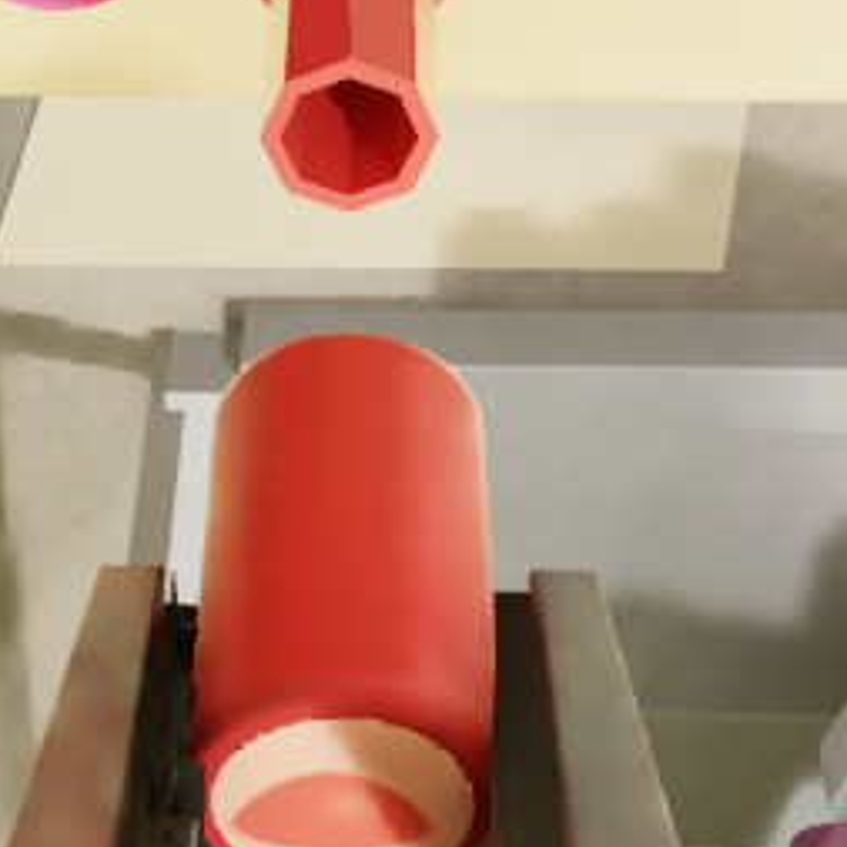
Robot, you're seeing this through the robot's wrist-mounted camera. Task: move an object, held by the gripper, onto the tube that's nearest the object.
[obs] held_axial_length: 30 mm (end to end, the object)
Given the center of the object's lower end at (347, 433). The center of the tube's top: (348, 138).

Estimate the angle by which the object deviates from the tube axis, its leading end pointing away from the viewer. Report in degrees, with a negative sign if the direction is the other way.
-1
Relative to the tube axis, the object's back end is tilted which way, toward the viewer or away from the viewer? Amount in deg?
away, 1°
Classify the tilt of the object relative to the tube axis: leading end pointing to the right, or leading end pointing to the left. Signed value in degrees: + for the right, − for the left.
0
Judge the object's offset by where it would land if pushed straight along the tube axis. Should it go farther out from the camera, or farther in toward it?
Farther in toward the camera, 3.5 mm.
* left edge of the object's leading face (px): (212, 430)
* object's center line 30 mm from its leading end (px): (341, 804)
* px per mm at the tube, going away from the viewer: 11.8
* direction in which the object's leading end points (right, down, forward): [0.08, -0.66, 0.75]
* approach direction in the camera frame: [0.08, -0.65, 0.75]
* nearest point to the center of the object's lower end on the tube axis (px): (343, 390)
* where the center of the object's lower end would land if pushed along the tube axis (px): (352, 179)
